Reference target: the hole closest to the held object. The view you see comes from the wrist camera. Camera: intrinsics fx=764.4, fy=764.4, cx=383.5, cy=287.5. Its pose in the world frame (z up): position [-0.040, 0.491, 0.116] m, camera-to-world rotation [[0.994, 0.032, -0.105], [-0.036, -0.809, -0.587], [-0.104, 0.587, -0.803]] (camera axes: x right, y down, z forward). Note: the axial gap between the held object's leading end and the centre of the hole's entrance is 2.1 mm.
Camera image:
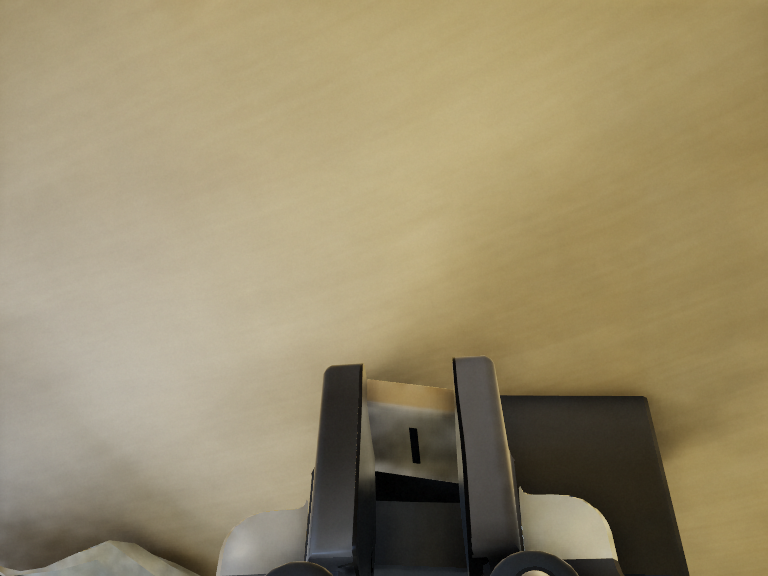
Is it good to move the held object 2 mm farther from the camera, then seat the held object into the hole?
Not yet. That move goes the wrong way. Swing the held object's tail end 4 degrees farther from the camera, pivoting on its leading end. Twist it 8 degrees counterclockwise, as seen from its tail end. Shift the held object 2 mm closer to the camera. Then guide it straight in.
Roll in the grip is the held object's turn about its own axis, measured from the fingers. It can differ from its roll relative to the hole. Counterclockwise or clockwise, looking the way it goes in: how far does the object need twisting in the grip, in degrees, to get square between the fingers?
counterclockwise, 14 degrees
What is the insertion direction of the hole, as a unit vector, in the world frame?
[0.06, -1.00, 0.00]
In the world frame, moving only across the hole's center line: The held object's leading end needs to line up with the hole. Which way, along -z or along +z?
+z
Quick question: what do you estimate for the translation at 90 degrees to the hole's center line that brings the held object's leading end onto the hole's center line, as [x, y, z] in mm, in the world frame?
[0.1, 0.0, 2.5]
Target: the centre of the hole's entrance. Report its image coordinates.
(422, 484)
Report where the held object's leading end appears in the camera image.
(421, 466)
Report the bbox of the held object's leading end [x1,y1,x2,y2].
[368, 446, 475, 487]
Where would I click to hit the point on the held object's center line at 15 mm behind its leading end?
(416, 411)
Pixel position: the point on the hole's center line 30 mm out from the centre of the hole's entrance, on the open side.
(409, 360)
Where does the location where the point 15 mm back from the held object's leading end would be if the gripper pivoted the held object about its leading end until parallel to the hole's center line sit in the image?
(415, 407)
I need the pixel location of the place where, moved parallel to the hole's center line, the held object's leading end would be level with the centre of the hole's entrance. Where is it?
(422, 473)
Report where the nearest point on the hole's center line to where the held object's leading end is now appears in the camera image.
(421, 476)
